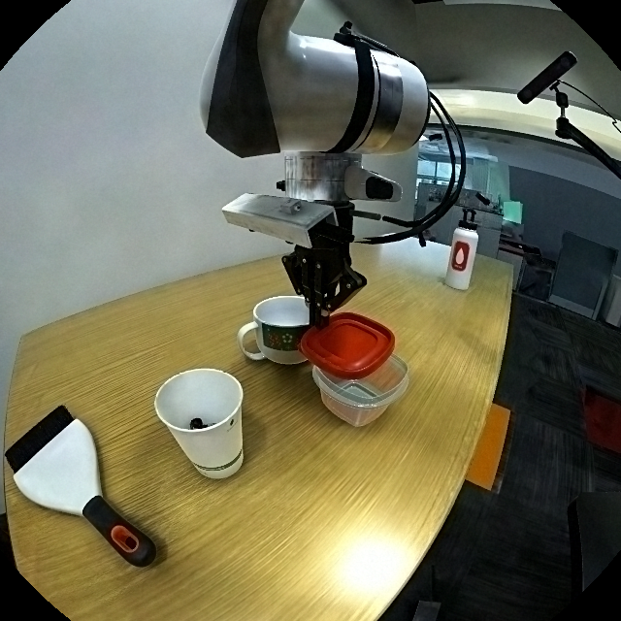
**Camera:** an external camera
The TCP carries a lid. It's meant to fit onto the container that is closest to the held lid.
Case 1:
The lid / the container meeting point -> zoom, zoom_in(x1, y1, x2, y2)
zoom_in(260, 250, 460, 450)
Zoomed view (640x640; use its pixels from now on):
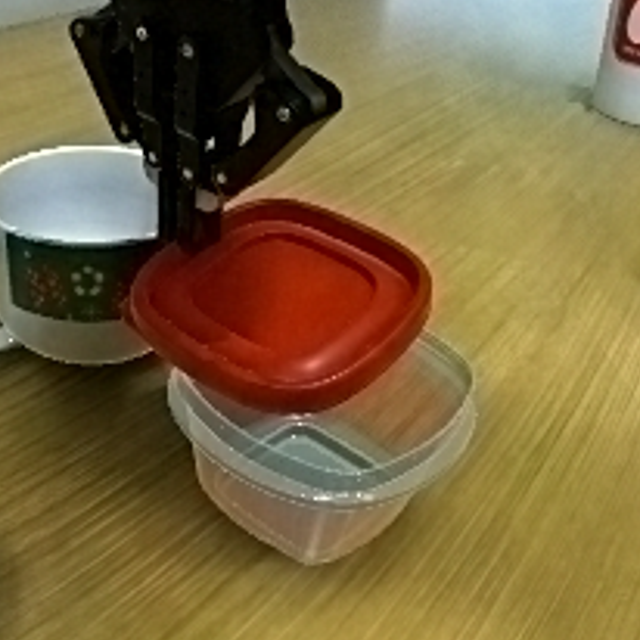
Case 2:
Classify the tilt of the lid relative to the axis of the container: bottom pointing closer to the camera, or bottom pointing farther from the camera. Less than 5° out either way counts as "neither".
farther
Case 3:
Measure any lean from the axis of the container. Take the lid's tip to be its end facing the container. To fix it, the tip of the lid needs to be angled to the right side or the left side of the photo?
It needs to be angled to the left side.
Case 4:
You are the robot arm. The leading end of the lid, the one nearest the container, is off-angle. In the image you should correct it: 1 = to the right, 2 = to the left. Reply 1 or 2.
2
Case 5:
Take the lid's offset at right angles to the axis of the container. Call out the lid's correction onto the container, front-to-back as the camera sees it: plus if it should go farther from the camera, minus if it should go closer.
-23.4 mm
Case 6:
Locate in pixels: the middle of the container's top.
(330, 367)
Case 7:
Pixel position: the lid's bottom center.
(277, 303)
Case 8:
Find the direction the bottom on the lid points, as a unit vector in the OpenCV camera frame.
[0.07, 0.84, 0.55]
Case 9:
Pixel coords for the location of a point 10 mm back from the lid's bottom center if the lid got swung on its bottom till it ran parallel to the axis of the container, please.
(279, 284)
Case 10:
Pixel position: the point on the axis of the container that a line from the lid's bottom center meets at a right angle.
(335, 343)
